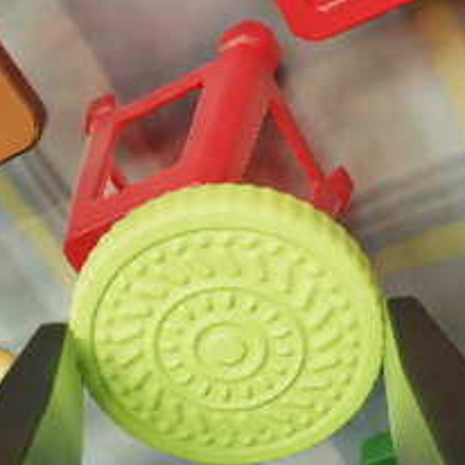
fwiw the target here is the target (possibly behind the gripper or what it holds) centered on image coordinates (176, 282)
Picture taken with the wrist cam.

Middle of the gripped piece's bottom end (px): (227, 320)
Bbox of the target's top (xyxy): [49, 172, 303, 373]
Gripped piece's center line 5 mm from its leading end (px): (227, 340)
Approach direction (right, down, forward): [0.20, -0.65, 0.74]
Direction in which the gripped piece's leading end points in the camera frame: [0.06, -0.58, 0.82]
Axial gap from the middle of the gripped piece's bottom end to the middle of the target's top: 7.5 mm
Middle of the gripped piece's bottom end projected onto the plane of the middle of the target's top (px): (234, 289)
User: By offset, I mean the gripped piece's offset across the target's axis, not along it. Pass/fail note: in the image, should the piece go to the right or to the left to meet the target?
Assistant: To the left
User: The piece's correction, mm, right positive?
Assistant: -8.8 mm
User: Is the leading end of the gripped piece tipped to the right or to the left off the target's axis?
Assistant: Left
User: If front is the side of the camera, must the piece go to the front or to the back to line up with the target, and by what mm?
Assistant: To the back, 1.9 mm.
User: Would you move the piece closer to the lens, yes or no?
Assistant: No
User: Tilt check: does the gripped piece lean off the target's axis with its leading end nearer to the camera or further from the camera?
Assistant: Further
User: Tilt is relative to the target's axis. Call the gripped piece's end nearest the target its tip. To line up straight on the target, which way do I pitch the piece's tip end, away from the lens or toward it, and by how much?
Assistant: Toward the lens, 7.5°
